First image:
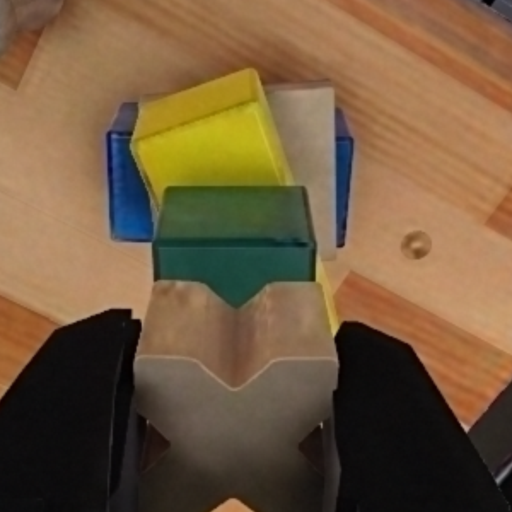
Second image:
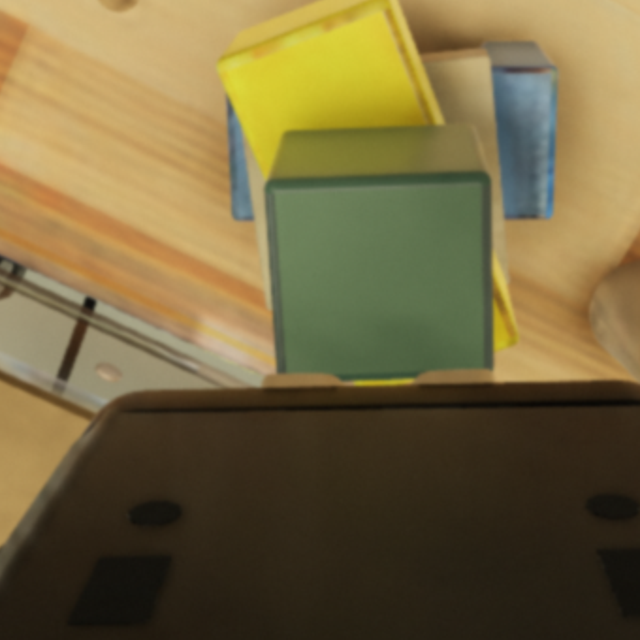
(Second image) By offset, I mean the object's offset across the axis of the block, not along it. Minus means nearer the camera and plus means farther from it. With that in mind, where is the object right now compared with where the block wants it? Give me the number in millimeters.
+10 mm

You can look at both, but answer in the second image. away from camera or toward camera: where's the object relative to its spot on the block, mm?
away from camera, 10 mm

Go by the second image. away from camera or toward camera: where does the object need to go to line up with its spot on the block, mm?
toward camera, 10 mm

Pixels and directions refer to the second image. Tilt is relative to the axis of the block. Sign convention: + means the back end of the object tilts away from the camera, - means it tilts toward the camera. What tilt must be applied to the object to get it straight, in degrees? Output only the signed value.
-4

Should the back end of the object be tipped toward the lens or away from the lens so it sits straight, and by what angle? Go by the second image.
Toward the lens, 4°

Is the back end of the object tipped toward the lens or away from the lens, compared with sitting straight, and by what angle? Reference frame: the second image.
Away from the lens, 4°
